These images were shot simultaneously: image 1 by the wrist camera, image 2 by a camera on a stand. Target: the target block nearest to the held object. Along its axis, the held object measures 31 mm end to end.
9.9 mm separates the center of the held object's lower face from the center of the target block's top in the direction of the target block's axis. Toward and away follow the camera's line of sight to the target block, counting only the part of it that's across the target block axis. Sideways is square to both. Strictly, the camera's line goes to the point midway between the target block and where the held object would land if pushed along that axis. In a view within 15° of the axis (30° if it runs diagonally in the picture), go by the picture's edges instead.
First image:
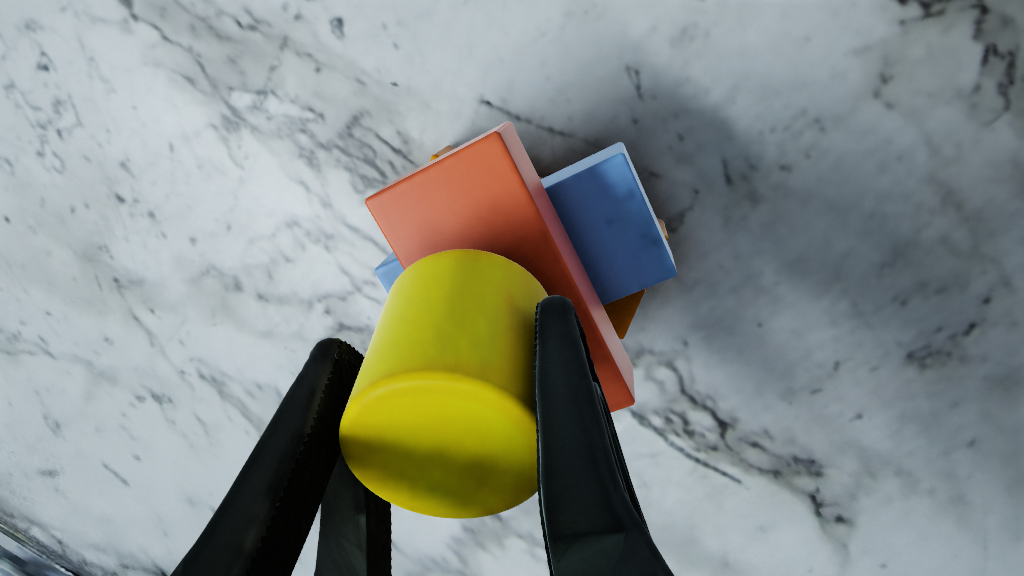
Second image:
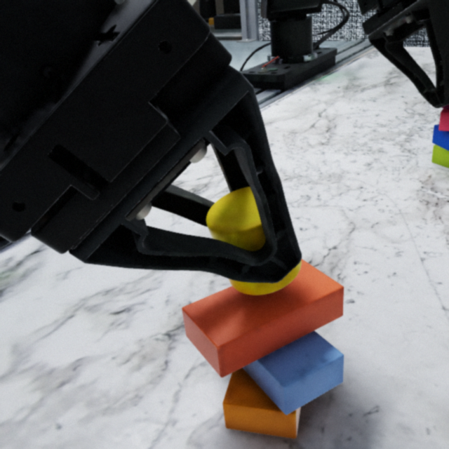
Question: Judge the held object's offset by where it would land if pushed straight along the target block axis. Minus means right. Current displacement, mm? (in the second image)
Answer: -1.4 mm
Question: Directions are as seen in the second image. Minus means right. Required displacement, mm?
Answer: 1.4 mm
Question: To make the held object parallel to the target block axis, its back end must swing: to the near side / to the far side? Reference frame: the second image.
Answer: Far side
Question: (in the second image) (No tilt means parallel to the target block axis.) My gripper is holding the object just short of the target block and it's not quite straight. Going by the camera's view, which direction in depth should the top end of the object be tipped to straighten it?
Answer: Away from the camera
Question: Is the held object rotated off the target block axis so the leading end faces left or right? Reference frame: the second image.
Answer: Right
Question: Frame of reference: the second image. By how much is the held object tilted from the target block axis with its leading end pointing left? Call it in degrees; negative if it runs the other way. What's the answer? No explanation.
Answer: -12
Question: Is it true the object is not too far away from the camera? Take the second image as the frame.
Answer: No
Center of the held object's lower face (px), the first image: [470, 318]
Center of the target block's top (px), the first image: [503, 306]
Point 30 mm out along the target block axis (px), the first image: [470, 387]
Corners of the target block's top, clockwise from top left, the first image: [360, 200], [497, 128], [637, 405], [508, 449]
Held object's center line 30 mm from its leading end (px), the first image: [446, 451]
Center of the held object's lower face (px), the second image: [265, 269]
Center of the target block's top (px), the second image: [263, 296]
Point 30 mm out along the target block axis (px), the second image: [259, 231]
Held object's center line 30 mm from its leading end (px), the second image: [244, 209]
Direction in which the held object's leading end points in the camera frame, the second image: [0.30, 0.79, 0.54]
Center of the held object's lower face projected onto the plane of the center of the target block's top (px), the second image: [266, 289]
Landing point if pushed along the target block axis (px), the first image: [481, 296]
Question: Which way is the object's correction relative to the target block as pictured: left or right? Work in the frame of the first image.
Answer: Right
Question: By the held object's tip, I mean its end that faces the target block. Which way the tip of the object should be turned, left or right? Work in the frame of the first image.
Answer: It should be turned to the right.
